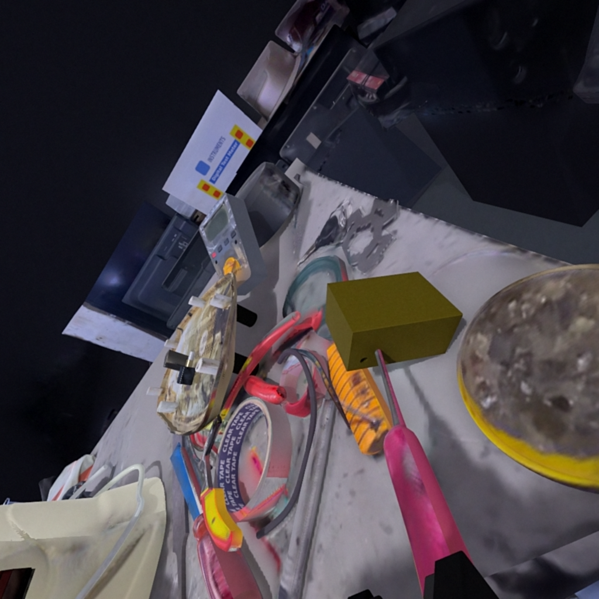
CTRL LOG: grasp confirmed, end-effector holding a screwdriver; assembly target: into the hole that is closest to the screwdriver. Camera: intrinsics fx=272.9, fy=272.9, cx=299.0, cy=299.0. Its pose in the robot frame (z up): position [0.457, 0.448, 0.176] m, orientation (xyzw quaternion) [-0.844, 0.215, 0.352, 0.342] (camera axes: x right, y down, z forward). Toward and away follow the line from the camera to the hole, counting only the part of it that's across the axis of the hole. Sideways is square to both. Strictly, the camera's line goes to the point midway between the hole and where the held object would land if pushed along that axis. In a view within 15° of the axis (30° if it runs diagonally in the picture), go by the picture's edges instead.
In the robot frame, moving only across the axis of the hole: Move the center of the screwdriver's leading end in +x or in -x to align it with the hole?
-x
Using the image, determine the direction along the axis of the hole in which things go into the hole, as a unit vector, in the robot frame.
[-0.13, 0.99, 0.00]
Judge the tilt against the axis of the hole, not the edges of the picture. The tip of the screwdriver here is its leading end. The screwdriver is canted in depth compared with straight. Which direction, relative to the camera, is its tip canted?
Away from the camera
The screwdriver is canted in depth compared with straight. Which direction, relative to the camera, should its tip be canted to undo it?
Toward the camera
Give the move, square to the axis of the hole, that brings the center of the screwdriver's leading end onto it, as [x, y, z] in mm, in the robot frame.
[-10.2, -1.3, 0.1]
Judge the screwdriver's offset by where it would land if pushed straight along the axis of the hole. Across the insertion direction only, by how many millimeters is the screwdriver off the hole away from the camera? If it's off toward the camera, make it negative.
-3.8 mm
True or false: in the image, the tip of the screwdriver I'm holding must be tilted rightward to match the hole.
False
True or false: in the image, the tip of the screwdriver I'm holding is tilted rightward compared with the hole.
True
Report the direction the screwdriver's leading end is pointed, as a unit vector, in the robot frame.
[-0.13, 0.93, -0.35]
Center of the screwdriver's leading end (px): (377, 352)
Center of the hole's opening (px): (364, 360)
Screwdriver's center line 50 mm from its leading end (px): (401, 419)
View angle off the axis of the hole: 55 degrees
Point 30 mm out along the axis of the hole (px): (386, 404)
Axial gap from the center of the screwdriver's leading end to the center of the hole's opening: 1.7 mm
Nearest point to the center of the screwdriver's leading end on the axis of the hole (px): (365, 362)
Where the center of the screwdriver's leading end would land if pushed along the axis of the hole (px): (376, 349)
